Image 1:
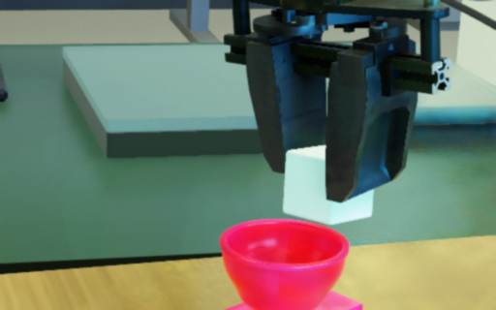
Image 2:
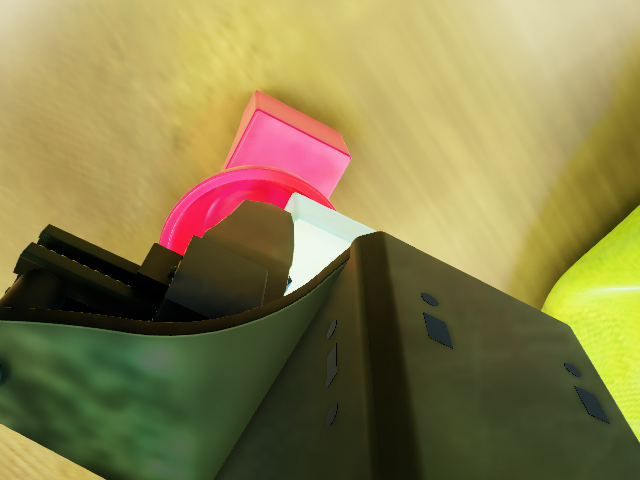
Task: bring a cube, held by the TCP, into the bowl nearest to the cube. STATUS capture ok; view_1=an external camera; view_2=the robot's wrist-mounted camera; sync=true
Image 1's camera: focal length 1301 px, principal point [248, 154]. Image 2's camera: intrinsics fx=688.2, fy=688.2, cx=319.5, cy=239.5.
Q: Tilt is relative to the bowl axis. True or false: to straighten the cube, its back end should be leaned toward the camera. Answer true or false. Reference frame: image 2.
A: false

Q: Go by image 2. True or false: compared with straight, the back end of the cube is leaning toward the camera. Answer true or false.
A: true

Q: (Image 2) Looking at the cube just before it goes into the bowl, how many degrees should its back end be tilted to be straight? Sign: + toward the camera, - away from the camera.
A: -7°

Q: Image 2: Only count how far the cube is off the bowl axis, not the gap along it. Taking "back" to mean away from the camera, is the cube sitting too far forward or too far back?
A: too far forward

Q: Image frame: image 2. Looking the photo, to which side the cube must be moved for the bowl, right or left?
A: Left

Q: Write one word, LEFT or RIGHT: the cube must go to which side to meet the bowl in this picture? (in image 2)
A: LEFT

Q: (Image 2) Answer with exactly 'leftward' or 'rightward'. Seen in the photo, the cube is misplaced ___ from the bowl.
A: rightward
